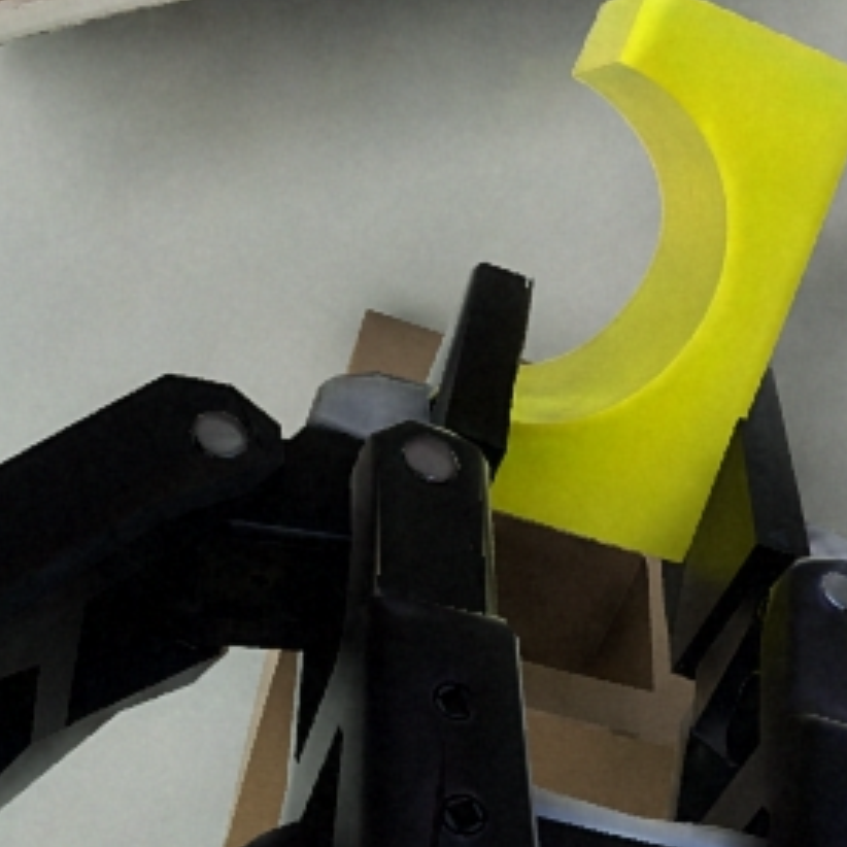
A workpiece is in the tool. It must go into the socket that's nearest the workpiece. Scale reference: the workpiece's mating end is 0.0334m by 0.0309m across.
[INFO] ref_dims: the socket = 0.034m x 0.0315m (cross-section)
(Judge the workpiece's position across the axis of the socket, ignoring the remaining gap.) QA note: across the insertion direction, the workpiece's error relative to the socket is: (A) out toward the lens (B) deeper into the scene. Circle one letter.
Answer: A
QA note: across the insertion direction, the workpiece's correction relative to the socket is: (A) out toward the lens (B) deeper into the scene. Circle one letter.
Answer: B
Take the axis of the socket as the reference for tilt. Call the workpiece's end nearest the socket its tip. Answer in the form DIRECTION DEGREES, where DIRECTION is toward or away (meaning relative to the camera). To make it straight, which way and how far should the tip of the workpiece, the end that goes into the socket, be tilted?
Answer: away 17.2
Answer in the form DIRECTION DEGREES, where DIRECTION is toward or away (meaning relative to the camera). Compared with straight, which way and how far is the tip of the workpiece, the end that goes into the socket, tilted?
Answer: toward 17.2
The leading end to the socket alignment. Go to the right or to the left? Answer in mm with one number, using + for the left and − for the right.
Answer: -5
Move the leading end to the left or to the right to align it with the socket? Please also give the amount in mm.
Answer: 5 mm right
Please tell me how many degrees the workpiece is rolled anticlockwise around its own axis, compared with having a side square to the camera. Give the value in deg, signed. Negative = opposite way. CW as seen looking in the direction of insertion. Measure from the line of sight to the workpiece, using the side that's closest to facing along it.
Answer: 14.0
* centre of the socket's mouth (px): (556, 594)
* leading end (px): (559, 497)
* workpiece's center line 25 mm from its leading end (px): (631, 313)
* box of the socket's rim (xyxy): [451, 507, 653, 688]
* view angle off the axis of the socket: 56.3 degrees
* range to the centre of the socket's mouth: 17.7 cm
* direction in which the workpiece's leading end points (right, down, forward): [-0.37, 0.93, 0.08]
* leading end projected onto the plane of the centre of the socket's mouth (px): (502, 628)
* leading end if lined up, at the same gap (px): (613, 470)
